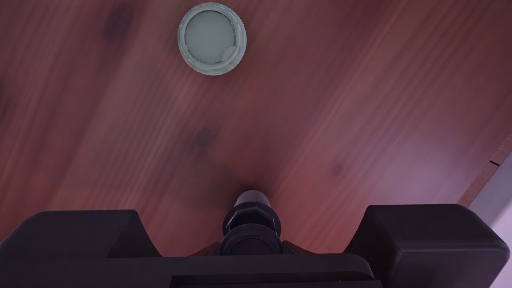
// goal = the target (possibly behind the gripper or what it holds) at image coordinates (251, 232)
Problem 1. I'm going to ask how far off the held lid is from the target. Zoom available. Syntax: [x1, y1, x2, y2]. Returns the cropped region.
[190, 168, 310, 288]
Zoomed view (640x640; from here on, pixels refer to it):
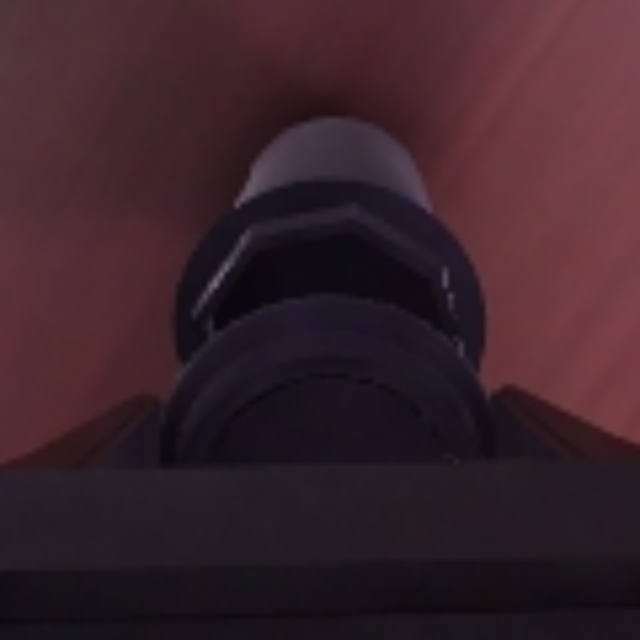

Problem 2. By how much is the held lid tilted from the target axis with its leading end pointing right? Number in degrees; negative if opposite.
-2

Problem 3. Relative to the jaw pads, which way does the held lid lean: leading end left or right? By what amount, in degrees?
Unclear from this view: probably between 12° left and 59° right. I'd look again from closer, or from another side.

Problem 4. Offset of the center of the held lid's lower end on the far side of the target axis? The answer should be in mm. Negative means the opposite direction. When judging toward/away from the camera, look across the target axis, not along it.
7.1

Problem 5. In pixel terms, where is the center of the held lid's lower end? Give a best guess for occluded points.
(327, 452)

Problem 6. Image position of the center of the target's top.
(330, 345)

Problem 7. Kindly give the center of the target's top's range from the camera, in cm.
16.9 cm

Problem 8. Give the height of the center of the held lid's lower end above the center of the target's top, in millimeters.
9.3

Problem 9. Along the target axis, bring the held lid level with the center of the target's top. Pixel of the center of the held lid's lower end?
(329, 403)
